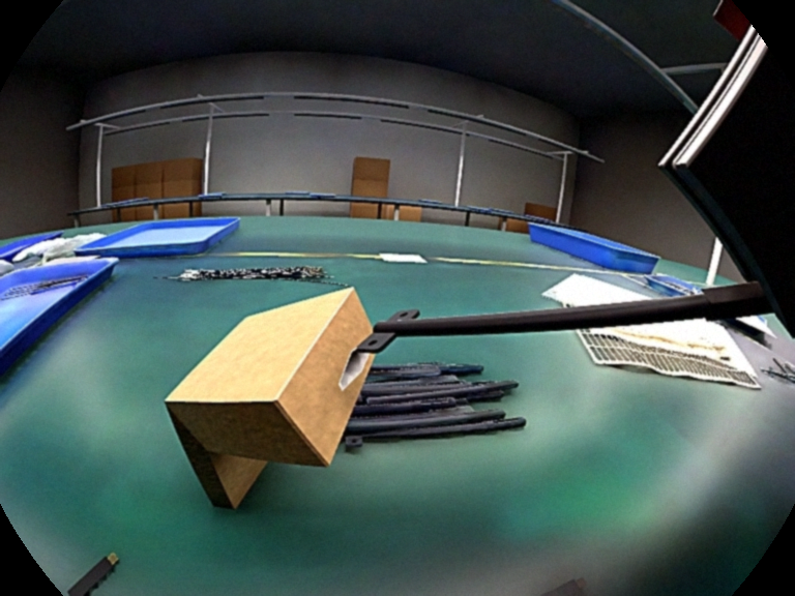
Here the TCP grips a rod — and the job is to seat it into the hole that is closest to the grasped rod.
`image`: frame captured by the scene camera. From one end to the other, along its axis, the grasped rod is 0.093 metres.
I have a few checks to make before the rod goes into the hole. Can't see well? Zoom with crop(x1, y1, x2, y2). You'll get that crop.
crop(250, 50, 680, 480)
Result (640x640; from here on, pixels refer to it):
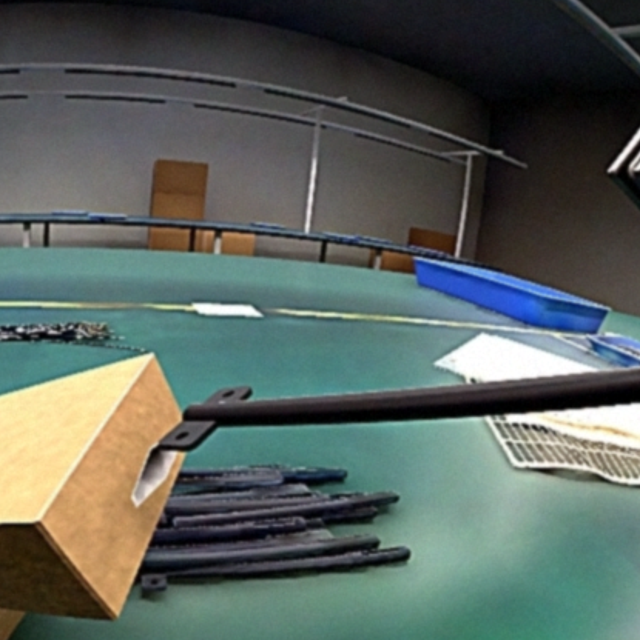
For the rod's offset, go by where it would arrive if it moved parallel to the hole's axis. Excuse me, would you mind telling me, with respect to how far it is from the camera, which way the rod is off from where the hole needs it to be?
Too near the camera
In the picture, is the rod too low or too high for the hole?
It's too high in the picture.
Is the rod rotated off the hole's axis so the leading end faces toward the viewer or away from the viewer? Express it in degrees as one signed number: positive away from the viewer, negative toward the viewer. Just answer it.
20
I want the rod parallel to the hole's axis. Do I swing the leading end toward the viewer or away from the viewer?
Toward
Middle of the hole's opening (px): (158, 463)
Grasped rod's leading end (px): (190, 415)
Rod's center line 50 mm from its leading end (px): (523, 395)
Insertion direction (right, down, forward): [-0.92, 0.22, 0.33]
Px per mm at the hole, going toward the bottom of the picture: 5.6
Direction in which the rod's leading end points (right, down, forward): [-0.76, 0.09, 0.64]
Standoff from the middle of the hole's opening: 9.2 mm
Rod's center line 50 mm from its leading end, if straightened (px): (501, 345)
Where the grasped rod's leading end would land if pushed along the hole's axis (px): (142, 425)
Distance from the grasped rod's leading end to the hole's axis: 7.8 mm
